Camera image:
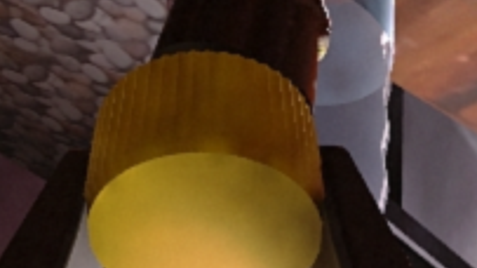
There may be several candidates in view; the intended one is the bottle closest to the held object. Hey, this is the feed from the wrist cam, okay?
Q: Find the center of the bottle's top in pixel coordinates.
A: (227, 96)
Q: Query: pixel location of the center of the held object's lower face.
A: (205, 133)
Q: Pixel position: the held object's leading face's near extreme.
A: (219, 50)
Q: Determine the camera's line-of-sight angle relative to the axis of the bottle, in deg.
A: 61
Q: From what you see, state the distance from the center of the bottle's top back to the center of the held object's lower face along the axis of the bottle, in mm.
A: 5.3
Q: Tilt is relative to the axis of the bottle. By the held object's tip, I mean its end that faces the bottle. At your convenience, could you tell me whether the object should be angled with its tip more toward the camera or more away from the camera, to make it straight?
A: Toward
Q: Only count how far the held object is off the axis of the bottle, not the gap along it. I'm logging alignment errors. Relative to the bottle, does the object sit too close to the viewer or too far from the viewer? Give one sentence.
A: It sits too far from the viewer.
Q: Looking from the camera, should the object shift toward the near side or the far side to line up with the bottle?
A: Near side
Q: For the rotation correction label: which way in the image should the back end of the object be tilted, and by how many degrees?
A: Left, 13°
